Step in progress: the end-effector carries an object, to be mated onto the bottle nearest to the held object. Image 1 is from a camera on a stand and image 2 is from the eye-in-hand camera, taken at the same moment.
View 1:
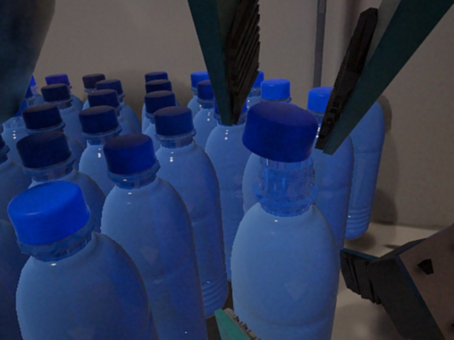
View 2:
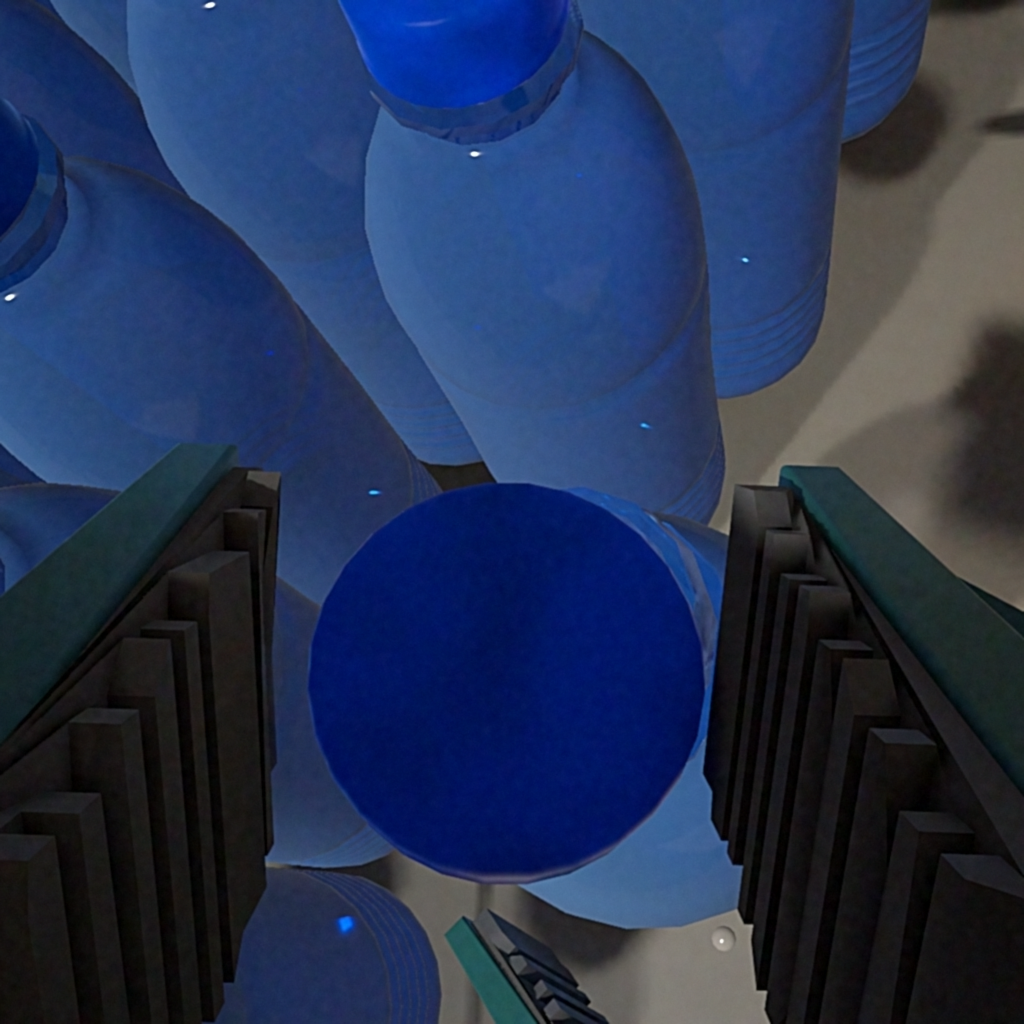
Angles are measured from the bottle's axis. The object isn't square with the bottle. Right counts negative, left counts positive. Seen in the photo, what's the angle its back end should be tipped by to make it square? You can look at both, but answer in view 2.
13°
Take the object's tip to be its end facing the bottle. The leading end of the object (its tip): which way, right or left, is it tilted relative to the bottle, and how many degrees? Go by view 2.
Left, 13°
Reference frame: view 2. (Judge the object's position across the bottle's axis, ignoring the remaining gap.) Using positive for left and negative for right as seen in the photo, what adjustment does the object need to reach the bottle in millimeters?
-3.0 mm
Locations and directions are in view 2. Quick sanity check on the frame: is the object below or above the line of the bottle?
Below
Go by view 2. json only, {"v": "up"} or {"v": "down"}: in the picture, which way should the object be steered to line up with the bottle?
{"v": "up"}
